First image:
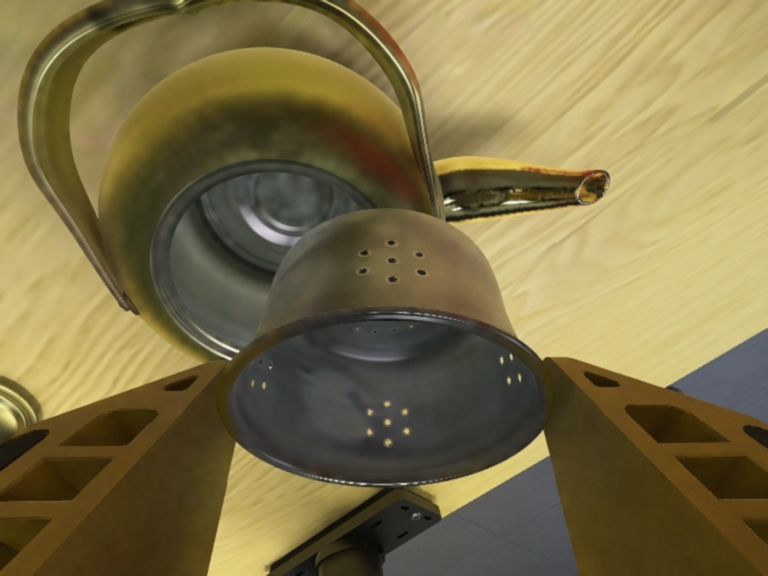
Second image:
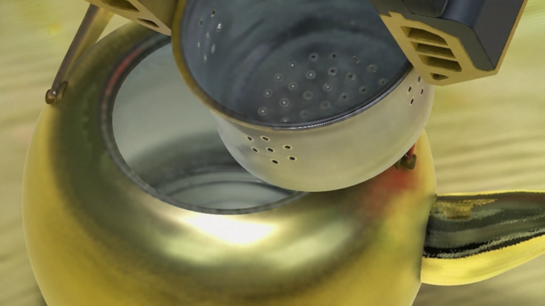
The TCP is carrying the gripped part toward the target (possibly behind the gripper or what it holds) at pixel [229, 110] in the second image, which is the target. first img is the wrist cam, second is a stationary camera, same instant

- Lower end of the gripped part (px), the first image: (384, 294)
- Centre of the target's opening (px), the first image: (285, 280)
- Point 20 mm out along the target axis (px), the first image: (282, 316)
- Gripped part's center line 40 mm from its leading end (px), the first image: (387, 413)
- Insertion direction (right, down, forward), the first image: [-0.16, -0.53, 0.83]
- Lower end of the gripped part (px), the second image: (327, 104)
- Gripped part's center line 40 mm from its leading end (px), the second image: (301, 24)
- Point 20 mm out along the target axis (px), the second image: (229, 67)
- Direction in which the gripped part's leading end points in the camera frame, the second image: [0.20, 0.54, 0.82]
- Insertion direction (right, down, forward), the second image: [0.00, 0.64, 0.77]
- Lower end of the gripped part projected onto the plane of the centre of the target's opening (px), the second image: (325, 138)
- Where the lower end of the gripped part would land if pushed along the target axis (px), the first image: (377, 269)
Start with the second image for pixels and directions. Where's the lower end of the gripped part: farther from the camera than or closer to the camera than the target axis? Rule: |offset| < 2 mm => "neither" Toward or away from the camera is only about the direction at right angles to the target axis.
Closer
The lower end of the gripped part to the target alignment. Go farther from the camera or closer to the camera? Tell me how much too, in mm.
Farther, 10.7 mm
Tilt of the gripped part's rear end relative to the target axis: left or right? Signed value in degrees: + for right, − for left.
-12
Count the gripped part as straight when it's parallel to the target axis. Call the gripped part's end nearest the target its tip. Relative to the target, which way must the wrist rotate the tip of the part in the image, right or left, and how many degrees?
Left, 12 degrees
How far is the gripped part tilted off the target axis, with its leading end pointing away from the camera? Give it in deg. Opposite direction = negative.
+6
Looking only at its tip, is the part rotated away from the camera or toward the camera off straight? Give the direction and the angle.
Away from the camera, 6°
